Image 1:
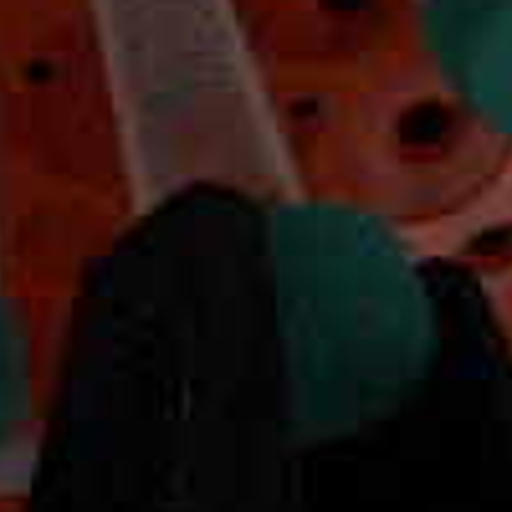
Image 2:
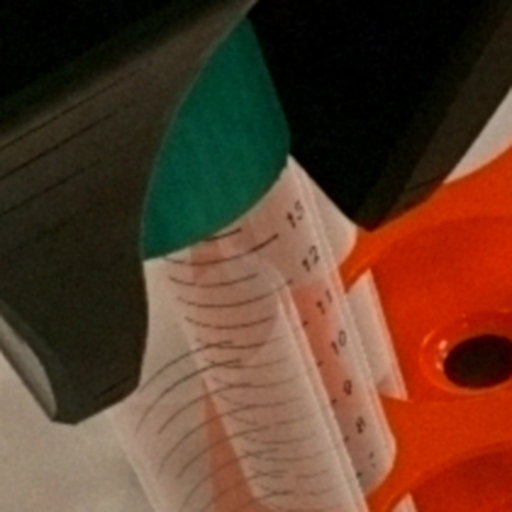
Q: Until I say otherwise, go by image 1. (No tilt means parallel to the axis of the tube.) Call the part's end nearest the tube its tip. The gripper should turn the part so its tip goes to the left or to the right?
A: So the tip goes to the right.

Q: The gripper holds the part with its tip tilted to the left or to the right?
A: The tip is tilted to the left.

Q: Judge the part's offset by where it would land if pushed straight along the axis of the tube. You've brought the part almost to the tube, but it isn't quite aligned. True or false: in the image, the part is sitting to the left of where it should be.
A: False
